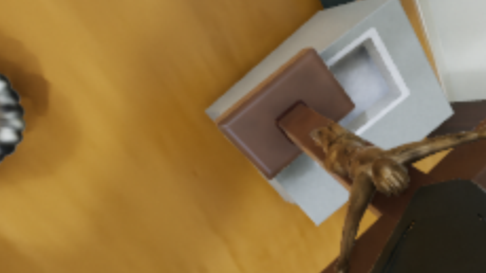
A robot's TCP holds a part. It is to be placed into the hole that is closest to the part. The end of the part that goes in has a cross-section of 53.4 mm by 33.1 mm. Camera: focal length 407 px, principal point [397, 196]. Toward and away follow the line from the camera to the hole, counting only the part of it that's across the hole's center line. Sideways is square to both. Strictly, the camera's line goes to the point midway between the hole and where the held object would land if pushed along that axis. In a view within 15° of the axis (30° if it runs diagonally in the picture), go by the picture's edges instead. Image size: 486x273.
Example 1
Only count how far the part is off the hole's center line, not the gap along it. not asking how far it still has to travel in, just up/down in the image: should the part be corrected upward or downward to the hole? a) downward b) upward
b
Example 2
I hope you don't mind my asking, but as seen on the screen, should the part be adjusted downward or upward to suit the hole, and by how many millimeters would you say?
Upward, 20.8 mm
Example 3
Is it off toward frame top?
No
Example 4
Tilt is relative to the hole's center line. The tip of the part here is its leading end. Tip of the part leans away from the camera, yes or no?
Yes
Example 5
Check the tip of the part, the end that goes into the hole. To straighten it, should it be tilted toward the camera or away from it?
Toward the camera
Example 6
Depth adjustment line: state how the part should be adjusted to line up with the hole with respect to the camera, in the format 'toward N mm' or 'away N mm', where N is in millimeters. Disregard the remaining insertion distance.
away 24.1 mm
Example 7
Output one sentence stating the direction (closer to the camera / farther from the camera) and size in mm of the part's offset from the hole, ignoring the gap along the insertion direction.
The part is 24.1 mm closer to the camera.
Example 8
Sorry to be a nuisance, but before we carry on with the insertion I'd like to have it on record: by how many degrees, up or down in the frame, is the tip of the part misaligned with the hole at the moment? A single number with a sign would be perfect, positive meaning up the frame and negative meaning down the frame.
-3°
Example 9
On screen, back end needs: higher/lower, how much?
Lower, 3°
